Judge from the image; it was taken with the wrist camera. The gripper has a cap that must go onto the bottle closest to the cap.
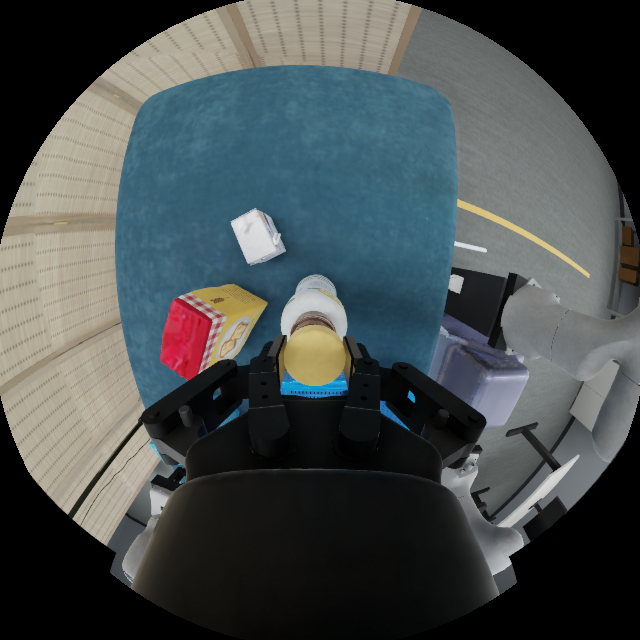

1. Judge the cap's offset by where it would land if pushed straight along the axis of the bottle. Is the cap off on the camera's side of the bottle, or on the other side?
the camera's side
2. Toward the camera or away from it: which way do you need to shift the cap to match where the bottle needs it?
Away
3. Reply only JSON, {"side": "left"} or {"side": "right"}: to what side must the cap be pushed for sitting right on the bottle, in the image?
{"side": "left"}
